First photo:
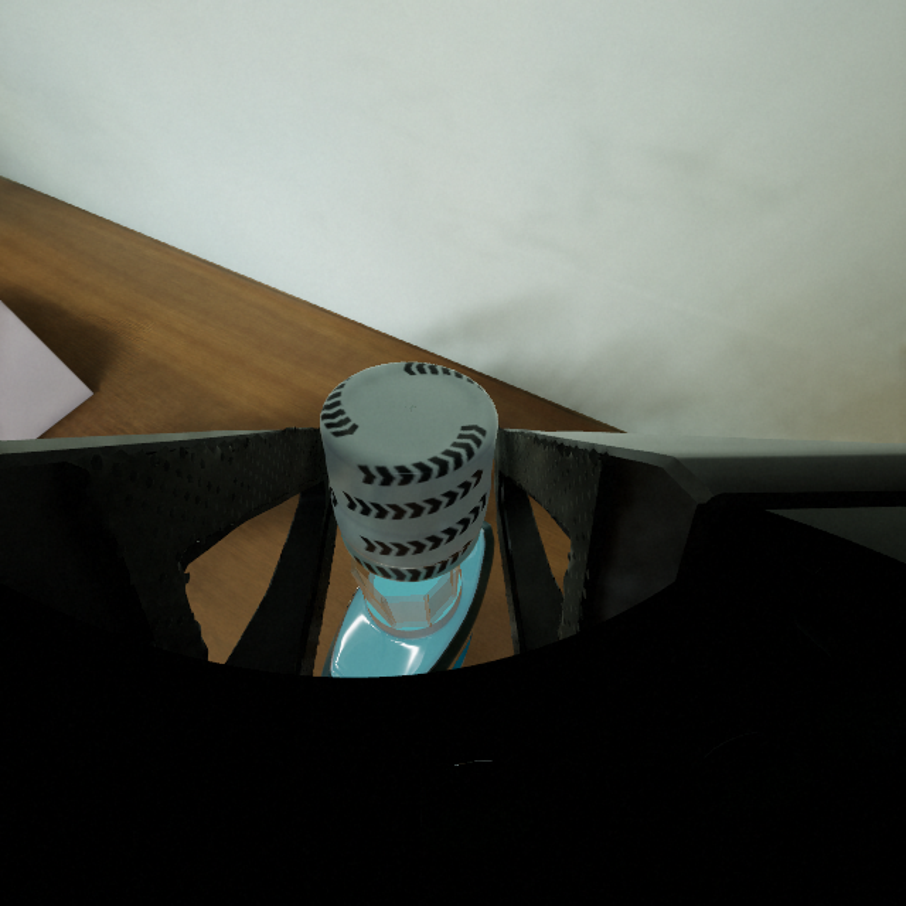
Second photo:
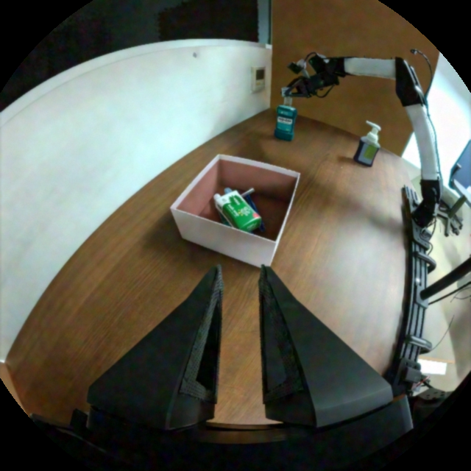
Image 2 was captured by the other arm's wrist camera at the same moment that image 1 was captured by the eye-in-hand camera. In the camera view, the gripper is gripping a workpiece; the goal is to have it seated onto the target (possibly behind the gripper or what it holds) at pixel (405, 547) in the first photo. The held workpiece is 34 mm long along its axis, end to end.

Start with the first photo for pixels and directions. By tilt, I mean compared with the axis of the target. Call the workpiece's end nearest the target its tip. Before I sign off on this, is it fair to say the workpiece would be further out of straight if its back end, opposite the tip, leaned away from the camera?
Yes

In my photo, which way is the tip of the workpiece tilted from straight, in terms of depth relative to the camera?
Toward the camera

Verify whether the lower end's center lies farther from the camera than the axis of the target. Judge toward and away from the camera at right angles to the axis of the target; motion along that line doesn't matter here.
yes

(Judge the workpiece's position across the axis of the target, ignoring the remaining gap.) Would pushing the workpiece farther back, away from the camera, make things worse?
Yes
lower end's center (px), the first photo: (412, 519)
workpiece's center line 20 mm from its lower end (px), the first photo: (411, 461)
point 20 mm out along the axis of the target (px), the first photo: (397, 508)
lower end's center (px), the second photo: (286, 96)
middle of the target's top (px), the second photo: (288, 97)
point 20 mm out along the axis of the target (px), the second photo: (288, 92)
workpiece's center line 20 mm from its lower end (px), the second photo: (286, 91)
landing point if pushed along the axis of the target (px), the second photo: (286, 97)
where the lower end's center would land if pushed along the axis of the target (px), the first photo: (413, 525)
